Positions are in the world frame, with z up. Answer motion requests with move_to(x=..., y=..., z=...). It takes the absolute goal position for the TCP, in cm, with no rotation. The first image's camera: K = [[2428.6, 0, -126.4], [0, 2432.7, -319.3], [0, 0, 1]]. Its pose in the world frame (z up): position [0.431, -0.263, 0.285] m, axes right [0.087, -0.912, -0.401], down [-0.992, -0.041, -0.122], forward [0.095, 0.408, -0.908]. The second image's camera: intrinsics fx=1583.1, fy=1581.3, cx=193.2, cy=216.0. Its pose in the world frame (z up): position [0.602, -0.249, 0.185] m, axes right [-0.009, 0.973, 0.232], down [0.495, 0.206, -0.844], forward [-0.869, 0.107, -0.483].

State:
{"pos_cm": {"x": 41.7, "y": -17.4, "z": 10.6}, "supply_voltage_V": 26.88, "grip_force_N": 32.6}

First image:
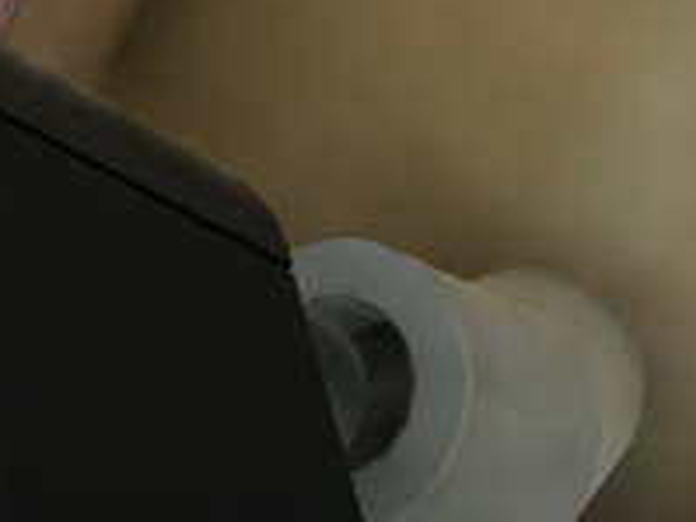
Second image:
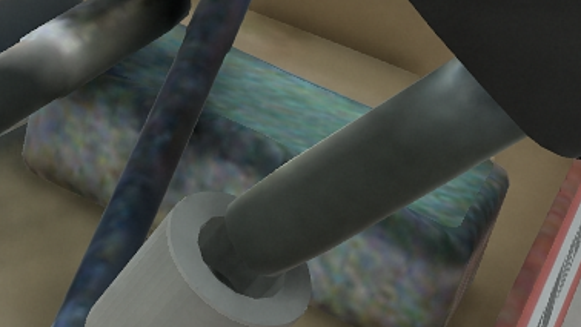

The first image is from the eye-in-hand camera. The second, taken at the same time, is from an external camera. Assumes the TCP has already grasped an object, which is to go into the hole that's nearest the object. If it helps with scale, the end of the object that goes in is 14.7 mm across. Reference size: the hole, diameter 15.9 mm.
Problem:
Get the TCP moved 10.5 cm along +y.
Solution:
move_to(x=41.7, y=-6.9, z=10.6)
